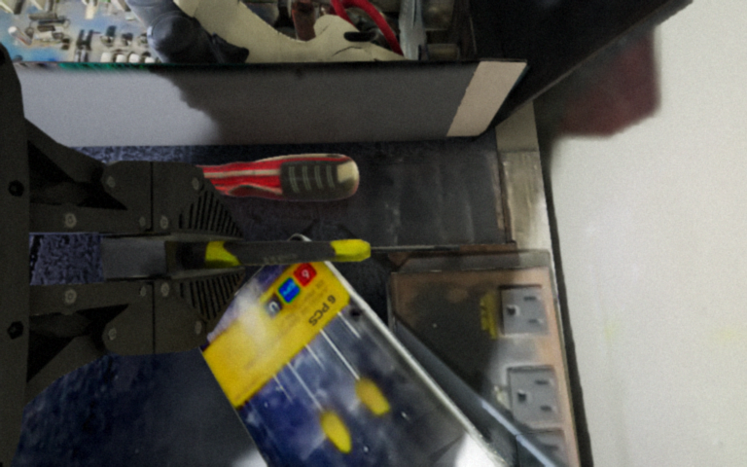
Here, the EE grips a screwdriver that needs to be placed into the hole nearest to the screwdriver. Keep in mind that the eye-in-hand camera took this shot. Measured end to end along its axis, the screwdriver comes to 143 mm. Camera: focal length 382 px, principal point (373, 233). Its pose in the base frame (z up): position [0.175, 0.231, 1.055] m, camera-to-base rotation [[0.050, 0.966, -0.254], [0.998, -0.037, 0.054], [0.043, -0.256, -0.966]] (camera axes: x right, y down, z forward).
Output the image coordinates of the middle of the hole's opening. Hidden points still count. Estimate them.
(183, 255)

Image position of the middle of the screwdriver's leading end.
(186, 255)

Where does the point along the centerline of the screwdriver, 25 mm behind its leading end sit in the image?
(235, 254)

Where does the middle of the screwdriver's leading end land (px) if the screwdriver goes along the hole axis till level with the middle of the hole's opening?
(185, 255)

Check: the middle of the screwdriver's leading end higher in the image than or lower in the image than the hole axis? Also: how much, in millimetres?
0 mm

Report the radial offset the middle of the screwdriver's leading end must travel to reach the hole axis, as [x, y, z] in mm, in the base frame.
[0.4, 0.0, 2.7]

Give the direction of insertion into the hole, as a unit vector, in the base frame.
[0.00, -1.00, 0.00]

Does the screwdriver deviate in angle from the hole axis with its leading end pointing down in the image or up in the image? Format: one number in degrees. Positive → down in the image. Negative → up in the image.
-1

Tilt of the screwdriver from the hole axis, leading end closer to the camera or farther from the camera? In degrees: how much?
0°

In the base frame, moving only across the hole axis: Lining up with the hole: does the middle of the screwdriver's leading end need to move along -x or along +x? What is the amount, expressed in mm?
0 mm

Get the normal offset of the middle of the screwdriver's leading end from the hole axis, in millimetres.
3
